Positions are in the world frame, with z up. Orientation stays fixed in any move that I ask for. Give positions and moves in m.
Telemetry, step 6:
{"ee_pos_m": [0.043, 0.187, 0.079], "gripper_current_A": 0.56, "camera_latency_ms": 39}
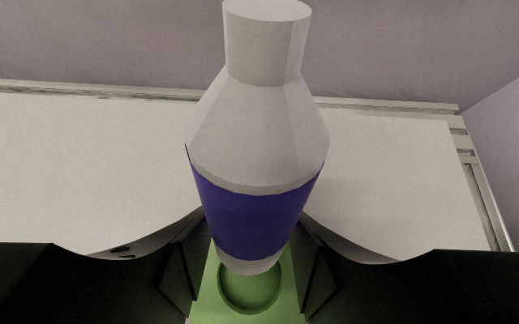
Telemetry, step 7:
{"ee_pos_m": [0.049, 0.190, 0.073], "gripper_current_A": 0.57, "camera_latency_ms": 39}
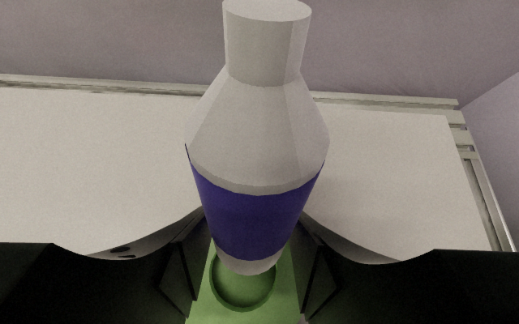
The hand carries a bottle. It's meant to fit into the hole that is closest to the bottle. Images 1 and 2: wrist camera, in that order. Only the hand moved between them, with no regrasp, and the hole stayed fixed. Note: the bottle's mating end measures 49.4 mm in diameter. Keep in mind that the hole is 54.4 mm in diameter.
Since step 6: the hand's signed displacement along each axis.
[0.006, 0.003, -0.006]

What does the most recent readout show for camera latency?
39 ms

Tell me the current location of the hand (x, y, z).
[0.049, 0.190, 0.073]
